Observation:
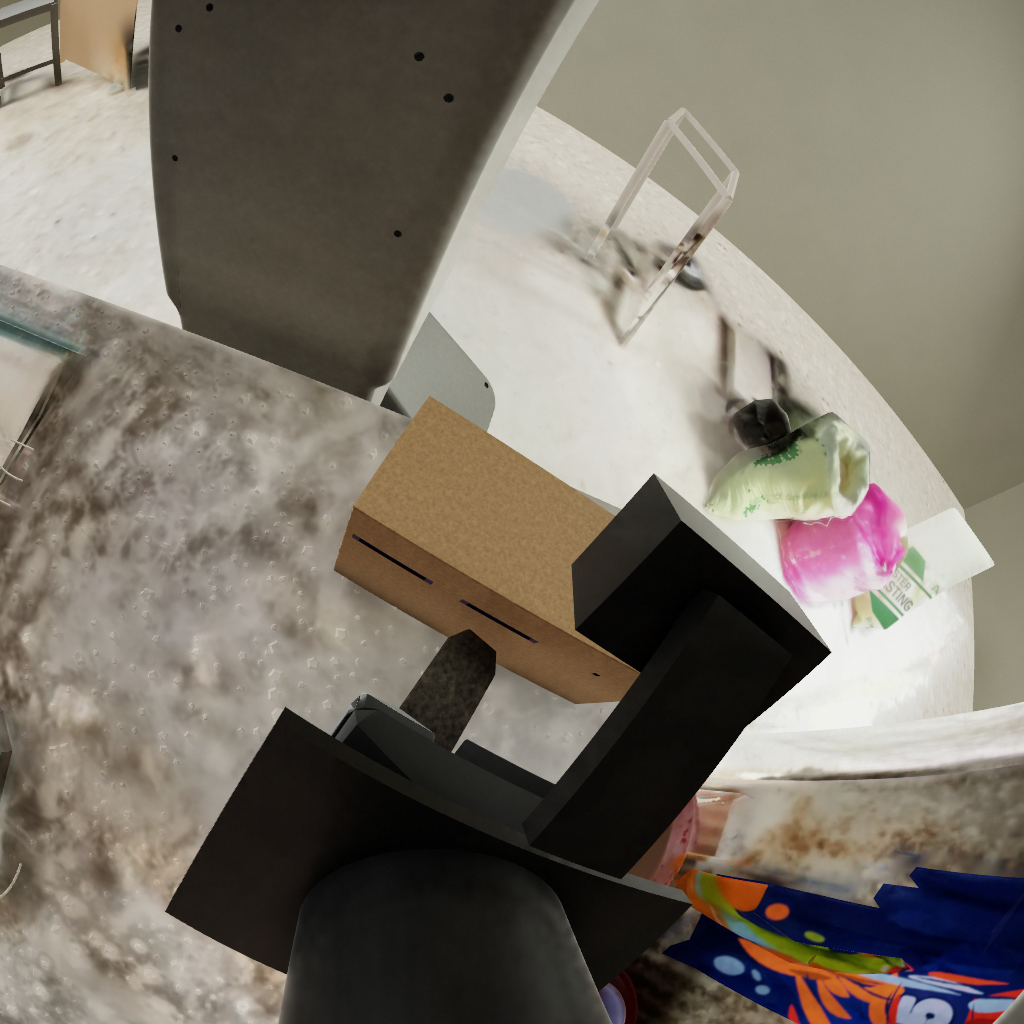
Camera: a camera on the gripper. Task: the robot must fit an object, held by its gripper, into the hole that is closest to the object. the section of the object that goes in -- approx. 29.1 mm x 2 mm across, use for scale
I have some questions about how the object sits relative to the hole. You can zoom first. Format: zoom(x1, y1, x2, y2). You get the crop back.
zoom(360, 540, 580, 760)
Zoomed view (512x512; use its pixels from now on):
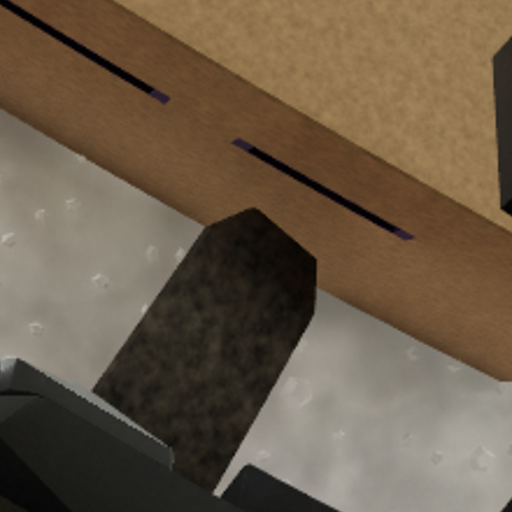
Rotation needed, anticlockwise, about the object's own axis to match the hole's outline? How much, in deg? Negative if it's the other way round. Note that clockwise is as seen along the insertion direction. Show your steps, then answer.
Across its leading end, its midline runs from (250, 204) to (317, 262)
Matched to the hole, that would run from (242, 204) to (325, 262)
So it's rolled about 19° clockwise
Final answer: 19
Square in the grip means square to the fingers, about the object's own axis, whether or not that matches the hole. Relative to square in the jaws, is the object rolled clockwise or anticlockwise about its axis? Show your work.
Across its leading end, its midline runs from (250, 204) to (317, 262)
Square in the fingers, that would run from (243, 204) to (325, 262)
So it's rolled about 17° clockwise
Final answer: clockwise
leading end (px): (284, 234)
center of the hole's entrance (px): (324, 191)
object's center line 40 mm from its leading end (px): (163, 428)
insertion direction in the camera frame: [0.38, -0.78, 0.50]
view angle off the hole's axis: 72 degrees
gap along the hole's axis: 10.4 mm
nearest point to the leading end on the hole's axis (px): (301, 242)
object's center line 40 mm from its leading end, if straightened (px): (187, 440)
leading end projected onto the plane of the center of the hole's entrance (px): (308, 182)
